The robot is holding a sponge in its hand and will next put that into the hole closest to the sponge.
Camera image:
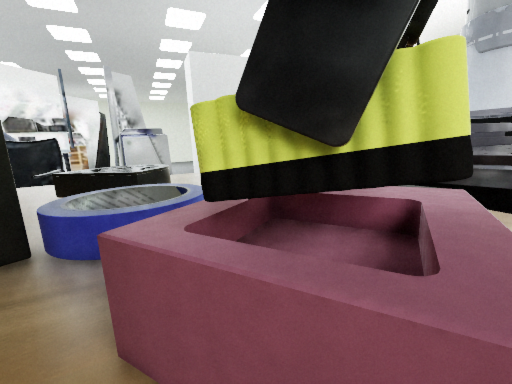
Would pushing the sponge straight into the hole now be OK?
No. Tilt the sponge's top 6.5 degrees right and 4.1 degrees toward the camera, pivoting on its lower end. Turn it 9.0 degrees clockwise, as seen from its top. Move the sponge 3 mm left and 2 mm away from the camera. Then guide it straight in.
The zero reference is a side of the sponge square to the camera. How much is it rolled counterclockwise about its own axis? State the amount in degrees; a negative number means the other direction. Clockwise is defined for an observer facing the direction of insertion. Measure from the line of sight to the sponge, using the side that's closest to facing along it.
-6.3
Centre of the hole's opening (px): x=314, y=212
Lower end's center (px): x=325, y=180
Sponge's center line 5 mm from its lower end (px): x=323, y=162
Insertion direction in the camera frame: [0.04, 0.98, 0.20]
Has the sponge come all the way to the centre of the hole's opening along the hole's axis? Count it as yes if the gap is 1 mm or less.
No
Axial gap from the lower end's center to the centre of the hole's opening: 10 mm
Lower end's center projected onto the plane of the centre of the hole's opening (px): x=324, y=215
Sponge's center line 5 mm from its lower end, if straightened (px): x=325, y=162
